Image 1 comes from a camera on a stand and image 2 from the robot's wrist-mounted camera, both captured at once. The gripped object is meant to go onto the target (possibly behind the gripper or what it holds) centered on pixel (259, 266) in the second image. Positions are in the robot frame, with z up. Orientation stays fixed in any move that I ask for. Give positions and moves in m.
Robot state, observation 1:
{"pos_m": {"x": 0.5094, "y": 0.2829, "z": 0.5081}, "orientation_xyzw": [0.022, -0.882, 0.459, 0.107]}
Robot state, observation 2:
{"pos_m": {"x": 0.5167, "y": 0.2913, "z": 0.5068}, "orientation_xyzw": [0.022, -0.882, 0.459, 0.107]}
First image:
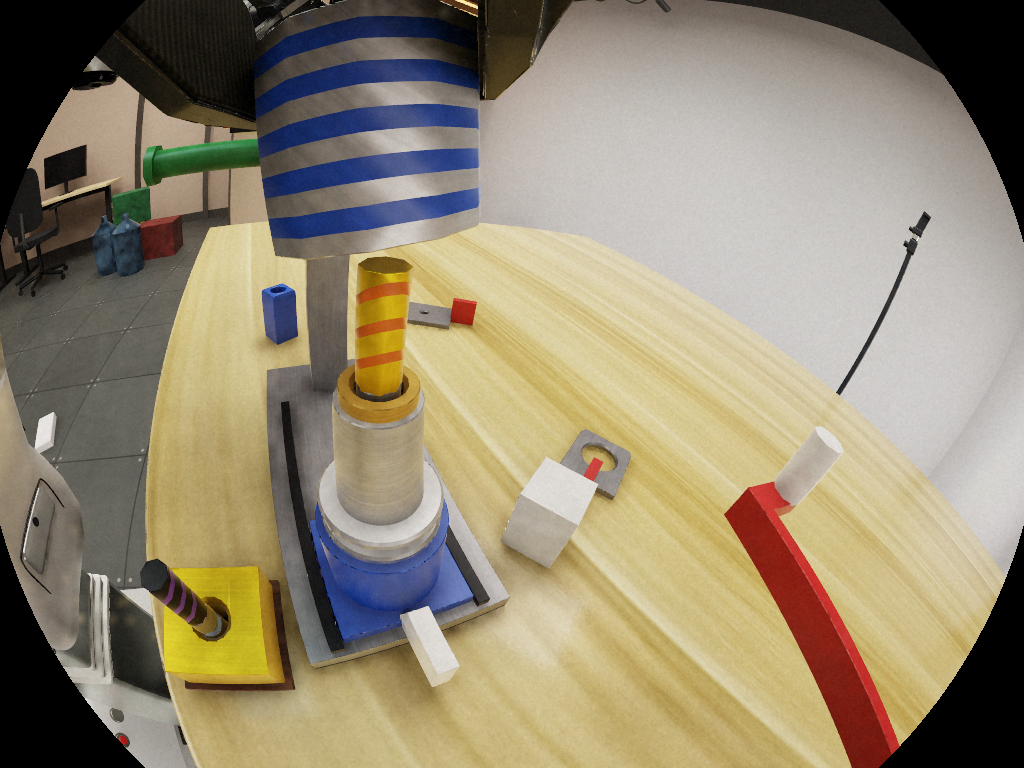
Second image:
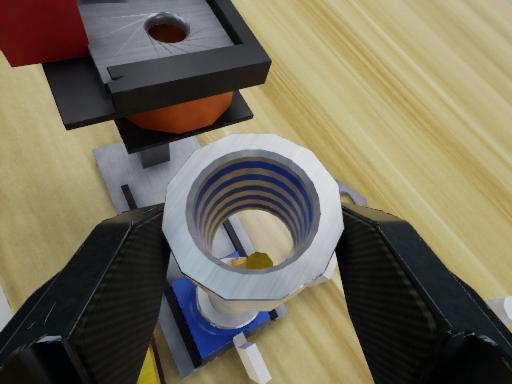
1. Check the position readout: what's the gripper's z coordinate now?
0.5068 m
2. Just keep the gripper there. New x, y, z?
{"x": 0.5167, "y": 0.2913, "z": 0.5068}
